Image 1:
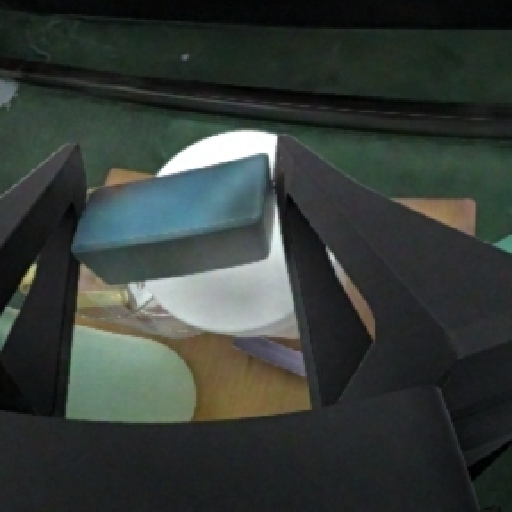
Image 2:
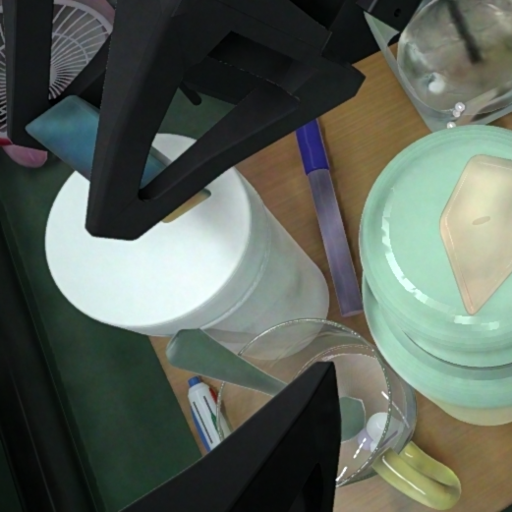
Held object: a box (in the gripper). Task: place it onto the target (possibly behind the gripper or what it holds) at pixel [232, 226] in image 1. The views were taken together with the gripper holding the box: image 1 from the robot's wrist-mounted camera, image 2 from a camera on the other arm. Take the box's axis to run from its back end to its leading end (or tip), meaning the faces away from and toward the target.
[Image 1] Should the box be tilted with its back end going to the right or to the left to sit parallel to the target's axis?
Left

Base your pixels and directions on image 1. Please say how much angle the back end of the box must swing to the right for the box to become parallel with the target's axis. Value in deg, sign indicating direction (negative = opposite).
-6

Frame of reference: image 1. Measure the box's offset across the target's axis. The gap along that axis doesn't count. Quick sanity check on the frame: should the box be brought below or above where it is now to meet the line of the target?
Above

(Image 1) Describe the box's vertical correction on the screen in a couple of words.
Move it up

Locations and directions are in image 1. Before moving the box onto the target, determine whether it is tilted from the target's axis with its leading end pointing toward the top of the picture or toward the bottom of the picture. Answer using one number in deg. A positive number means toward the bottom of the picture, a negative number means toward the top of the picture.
7
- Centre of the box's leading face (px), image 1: (192,245)
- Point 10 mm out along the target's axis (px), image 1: (225,218)
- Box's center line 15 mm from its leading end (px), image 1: (179,223)
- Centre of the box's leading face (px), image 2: (146,175)
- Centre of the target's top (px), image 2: (147,225)
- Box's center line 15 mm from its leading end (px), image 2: (117,160)
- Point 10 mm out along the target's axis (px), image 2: (135,218)
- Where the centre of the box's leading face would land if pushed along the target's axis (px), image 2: (185,204)
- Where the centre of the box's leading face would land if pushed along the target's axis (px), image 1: (224,268)
